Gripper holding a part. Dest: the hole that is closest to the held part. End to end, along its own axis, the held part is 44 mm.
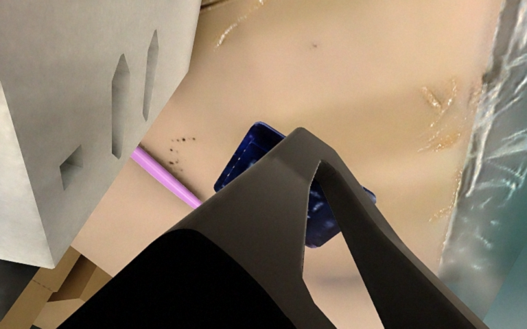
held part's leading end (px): [231, 157]
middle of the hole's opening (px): [120, 113]
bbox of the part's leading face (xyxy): [211, 118, 256, 189]
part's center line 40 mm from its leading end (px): [334, 221]
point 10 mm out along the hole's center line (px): [155, 124]
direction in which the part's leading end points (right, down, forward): [-0.84, -0.53, -0.13]
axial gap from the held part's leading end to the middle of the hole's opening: 34 mm
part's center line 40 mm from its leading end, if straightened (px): [343, 192]
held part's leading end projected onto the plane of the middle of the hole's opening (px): [117, 122]

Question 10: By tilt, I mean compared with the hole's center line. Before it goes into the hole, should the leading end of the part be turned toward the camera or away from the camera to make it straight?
toward

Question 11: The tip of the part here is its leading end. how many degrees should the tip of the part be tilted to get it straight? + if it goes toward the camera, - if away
+4.1°

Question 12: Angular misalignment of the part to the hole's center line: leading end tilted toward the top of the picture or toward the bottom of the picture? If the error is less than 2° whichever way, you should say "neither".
up

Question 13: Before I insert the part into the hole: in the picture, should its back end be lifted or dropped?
Lifted
